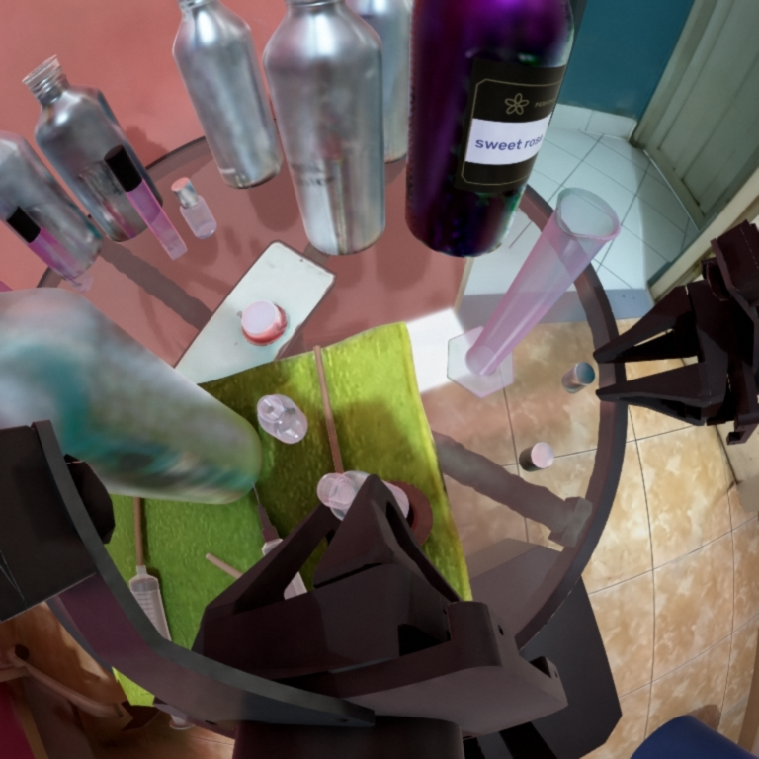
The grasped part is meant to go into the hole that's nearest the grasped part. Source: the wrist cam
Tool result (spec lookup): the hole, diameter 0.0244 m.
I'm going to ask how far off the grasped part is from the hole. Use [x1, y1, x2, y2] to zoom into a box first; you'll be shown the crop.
[270, 430, 450, 610]
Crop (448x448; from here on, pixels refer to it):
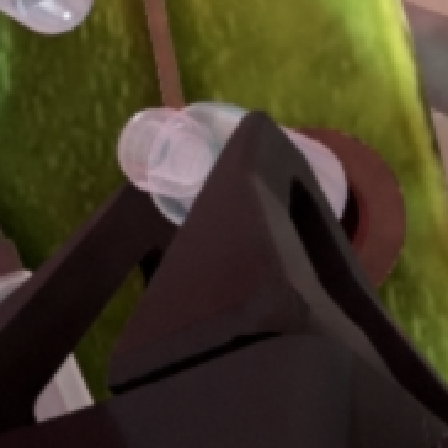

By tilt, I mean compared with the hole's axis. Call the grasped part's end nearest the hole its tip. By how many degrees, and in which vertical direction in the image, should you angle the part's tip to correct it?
9° up

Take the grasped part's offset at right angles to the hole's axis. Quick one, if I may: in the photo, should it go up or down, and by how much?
Down, 5.6 mm

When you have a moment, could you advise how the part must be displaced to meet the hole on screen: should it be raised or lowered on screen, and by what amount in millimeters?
Lowered, 5.6 mm

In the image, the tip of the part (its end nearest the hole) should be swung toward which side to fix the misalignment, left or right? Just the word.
left
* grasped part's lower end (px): [298, 195]
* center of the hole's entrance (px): [310, 221]
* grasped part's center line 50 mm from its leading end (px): [154, 148]
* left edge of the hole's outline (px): [251, 221]
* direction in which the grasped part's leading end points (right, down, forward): [0.48, 0.43, 0.76]
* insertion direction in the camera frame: [0.02, 0.33, 0.94]

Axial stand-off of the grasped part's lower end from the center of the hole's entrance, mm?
Hard to tell when looking along the axis: about 0 to 9 mm. A side view would help.
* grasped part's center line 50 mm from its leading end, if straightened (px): [301, 200]
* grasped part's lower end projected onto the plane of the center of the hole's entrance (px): [298, 195]
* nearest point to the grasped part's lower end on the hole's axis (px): [311, 222]
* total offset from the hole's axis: 6.1 mm
